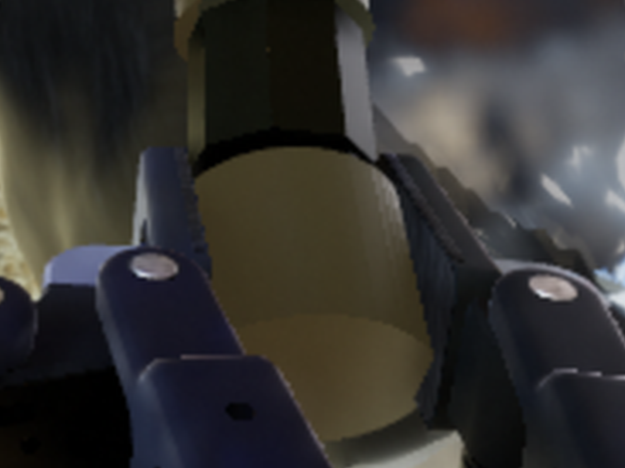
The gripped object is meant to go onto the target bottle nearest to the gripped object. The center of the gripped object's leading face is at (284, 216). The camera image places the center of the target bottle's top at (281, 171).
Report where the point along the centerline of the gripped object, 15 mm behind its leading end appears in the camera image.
(296, 310)

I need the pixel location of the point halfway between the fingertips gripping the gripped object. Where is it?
(273, 206)

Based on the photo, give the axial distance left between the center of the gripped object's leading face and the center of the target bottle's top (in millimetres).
5.2

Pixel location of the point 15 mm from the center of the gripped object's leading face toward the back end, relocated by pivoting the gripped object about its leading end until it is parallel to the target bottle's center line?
(290, 321)

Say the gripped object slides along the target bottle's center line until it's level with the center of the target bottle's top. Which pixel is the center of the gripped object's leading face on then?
(282, 183)

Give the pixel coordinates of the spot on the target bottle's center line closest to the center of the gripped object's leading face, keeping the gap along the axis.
(283, 205)

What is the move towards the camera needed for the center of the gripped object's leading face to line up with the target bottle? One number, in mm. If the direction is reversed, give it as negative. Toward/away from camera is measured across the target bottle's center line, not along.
+4.0

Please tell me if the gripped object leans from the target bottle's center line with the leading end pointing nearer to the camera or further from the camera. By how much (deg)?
12.8 degrees further

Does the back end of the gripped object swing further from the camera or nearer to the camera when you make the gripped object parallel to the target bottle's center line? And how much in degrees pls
12.8 degrees further

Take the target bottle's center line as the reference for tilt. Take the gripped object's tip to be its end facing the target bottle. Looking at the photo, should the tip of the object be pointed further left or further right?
It should be pointed further right.

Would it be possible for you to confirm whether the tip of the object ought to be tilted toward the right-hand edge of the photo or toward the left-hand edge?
It ought to be tilted toward the right-hand edge.
